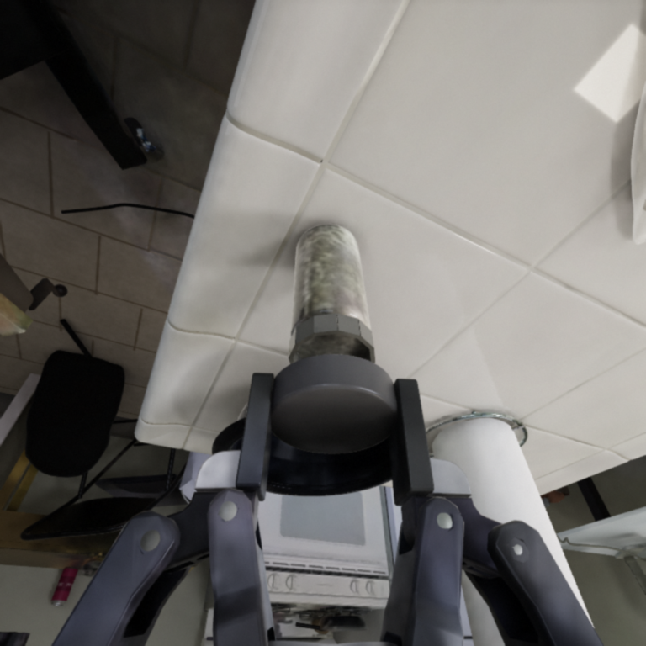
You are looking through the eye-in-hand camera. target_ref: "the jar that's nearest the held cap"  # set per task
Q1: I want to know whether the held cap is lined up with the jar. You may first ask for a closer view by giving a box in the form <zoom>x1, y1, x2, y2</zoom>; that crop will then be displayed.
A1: <zoom>210, 220, 450, 460</zoom>
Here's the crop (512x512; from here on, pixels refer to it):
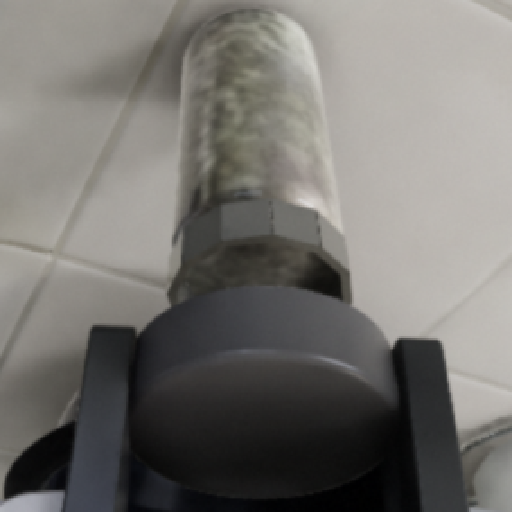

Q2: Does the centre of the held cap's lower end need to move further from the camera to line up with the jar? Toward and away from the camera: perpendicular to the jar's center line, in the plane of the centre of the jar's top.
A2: yes

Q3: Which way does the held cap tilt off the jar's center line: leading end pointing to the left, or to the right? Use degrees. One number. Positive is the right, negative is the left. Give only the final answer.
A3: 1

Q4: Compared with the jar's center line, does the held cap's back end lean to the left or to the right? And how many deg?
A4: left, 1°
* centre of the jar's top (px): [260, 299]
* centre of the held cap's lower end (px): [260, 369]
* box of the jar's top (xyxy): [167, 236, 352, 352]
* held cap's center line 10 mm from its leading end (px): [261, 420]
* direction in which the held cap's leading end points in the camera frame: [0.00, -0.71, 0.71]
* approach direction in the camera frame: [-0.02, -0.72, 0.69]
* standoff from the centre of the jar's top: 27.8 mm
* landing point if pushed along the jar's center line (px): [255, 249]
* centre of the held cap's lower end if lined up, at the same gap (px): [265, 416]
